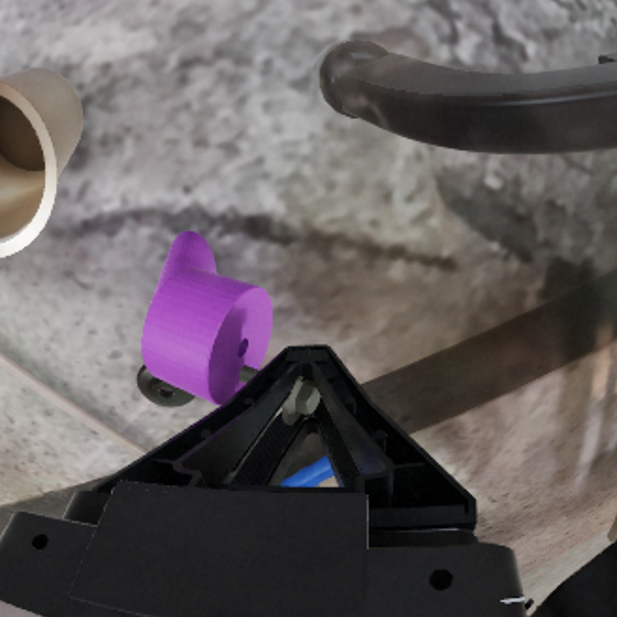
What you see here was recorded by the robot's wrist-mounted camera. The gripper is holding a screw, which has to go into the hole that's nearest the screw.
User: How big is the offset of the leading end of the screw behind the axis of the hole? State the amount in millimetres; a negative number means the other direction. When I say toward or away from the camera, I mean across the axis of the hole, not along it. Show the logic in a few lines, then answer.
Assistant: Leading end at [241, 372], hole at [243, 347]
Gap along the axis ≈ 2.8 mm
Pushed straight in, it lands at [234, 369]
Its miss has a component of 0.5 px toward the viewer
Scale that way ≈ 1.26 px/mm
Offset = 0.5 / 1.26 = 0.4 mm
Final answer: -0.4

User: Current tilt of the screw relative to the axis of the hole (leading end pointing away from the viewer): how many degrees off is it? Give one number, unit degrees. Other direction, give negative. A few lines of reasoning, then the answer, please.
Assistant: Leading end at [241, 372]
20 mm back along its center line: [295, 393]
If it were straight, that would be at [296, 393]
The difference has a component of 1.6 px toward the viewer
At about 0.91 px/mm, that's 1.6 / 0.91 = 1.8 mm
Its tail end leans asin(1.8 / 20) = 5° that way, so its leading end points away from the viewer
Final answer: 5

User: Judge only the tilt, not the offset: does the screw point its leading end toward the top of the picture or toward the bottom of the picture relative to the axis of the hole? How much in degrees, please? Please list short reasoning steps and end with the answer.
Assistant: Leading end at [241, 372]
20 mm back along its center line: [295, 393]
If it were straight, that would be at [296, 393]
The difference has a component of 0.3 px toward the top of the picture
At about 3.22 px/mm, that's 0.3 / 3.22 = 0.1 mm
Its tail end leans asin(0.1 / 20) = 0° that way
Final answer: 0°

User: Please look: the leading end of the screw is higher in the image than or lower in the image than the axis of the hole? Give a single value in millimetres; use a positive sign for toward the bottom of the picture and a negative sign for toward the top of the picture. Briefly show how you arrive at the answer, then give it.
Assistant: Leading end at [241, 372], hole at [243, 347]
Gap along the axis ≈ 2.8 mm
Pushed straight in, it lands at [234, 369]
Its miss has a component of 23.7 px toward the bottom of the picture
Scale that way ≈ 3.03 px/mm
Offset = 23.7 / 3.03 = 7.8 mm
Final answer: 7.8

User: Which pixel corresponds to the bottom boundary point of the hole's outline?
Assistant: [239, 357]

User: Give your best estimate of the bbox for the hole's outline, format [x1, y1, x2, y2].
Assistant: [237, 338, 248, 357]

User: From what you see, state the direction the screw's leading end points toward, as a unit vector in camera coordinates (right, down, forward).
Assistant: [-0.85, -0.27, 0.45]

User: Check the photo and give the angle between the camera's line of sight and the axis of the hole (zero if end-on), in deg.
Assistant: 65°

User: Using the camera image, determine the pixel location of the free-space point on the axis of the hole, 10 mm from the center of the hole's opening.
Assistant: [269, 357]

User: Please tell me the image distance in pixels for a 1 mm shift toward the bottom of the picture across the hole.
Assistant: 3.0

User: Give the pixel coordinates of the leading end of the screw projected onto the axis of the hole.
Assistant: [250, 350]
